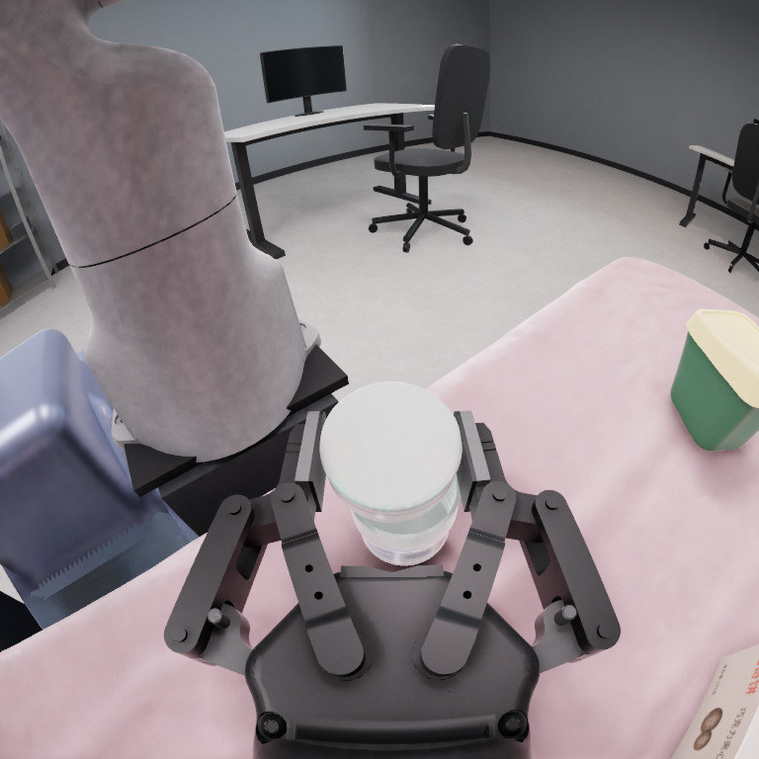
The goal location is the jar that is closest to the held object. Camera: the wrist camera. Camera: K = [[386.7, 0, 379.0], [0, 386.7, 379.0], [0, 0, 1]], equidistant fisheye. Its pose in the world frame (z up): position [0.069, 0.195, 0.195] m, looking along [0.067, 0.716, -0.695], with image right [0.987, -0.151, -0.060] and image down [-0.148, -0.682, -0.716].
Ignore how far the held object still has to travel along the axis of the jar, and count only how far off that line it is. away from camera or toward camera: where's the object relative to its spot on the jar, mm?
away from camera, 6.4 mm

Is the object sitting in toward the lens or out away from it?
out

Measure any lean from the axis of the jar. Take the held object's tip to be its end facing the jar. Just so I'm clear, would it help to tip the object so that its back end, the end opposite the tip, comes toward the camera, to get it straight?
No

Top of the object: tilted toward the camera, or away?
Toward

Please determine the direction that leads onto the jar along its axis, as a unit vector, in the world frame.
[0.00, 0.00, -1.00]

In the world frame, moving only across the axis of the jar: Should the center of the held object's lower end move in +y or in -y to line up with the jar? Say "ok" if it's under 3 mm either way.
-y

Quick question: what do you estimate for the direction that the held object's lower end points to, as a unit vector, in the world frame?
[-0.01, 0.21, -0.98]

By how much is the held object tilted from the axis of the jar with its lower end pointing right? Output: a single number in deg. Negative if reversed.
-2

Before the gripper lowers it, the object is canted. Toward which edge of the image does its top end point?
Right

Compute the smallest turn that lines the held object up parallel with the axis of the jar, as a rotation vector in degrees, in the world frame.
[-12, 0, 0]
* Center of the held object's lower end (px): (390, 459)
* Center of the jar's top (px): (403, 485)
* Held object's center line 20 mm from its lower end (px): (391, 440)
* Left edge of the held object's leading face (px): (326, 460)
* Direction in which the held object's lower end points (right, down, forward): [0.02, 0.56, 0.83]
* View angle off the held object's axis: 22°
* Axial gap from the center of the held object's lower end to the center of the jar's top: 11.7 mm
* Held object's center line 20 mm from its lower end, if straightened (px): (388, 430)
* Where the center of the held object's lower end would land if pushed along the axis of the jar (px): (391, 473)
